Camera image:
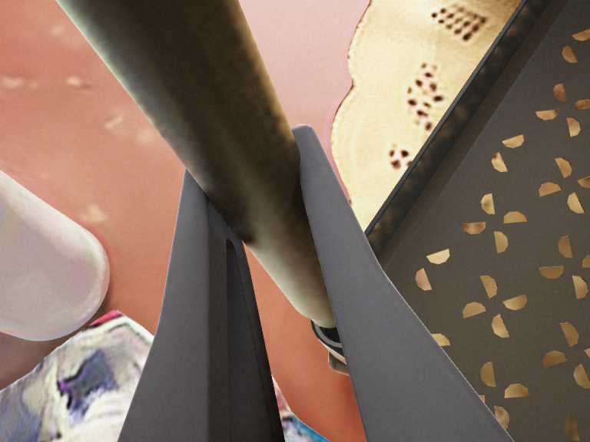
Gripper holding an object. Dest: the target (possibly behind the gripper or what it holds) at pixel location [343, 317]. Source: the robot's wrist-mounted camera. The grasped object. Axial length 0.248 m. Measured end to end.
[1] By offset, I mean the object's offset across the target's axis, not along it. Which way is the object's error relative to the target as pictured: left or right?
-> Left
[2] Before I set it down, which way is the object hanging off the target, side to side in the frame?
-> Left
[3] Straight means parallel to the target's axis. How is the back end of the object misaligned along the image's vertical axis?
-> Tilted up
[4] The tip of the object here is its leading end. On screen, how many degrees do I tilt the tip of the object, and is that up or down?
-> 2.2°, up
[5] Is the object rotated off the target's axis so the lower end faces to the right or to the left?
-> Right
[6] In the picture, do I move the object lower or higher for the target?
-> Move it lower in the picture.
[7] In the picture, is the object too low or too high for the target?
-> It's too high in the picture.
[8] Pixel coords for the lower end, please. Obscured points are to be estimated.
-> (330, 304)
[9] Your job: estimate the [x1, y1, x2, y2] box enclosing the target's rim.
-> [318, 293, 367, 342]
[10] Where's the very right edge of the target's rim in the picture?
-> (368, 317)
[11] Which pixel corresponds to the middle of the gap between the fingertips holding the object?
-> (255, 151)
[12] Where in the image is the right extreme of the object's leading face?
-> (354, 303)
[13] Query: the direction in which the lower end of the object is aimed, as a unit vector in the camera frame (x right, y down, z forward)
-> [0.19, 0.36, 0.92]
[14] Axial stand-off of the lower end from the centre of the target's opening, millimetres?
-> Can't tell exactly from nearly end-on: about 0 to 10 mm. A side view would settle it.
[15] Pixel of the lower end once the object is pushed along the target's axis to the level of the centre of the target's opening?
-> (331, 308)
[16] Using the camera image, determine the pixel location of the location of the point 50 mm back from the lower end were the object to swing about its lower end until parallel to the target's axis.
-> (311, 255)
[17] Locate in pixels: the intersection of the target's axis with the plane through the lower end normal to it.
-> (342, 314)
